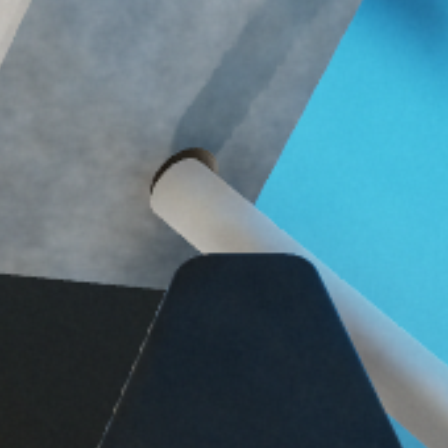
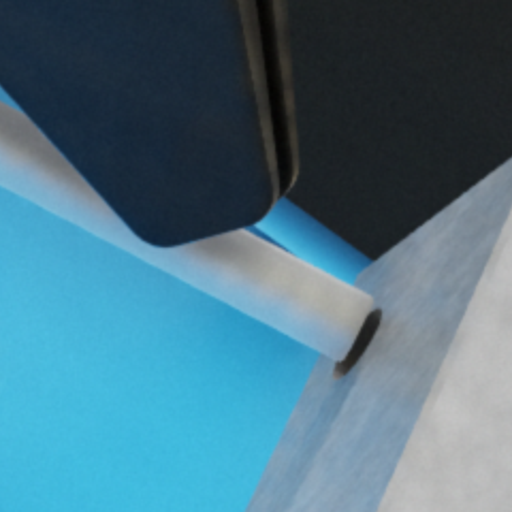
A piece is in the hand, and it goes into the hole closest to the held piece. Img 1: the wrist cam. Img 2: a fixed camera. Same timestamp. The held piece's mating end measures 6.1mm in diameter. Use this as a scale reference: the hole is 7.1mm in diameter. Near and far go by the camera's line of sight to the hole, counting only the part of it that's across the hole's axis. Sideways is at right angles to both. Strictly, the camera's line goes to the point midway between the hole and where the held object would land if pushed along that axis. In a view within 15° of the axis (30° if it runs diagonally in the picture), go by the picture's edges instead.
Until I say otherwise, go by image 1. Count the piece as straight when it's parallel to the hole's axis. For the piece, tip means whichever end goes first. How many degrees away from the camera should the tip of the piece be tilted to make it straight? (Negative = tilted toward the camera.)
13°
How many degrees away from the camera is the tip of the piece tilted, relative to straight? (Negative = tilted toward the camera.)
-13°
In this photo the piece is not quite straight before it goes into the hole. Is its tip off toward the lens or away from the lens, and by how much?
Toward the lens, 13°
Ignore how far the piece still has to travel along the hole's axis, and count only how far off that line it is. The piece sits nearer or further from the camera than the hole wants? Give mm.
Nearer, 1.6 mm.
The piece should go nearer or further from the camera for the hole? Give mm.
Further, 1.6 mm.
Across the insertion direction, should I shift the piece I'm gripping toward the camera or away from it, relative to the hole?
I should shift it away from the camera.
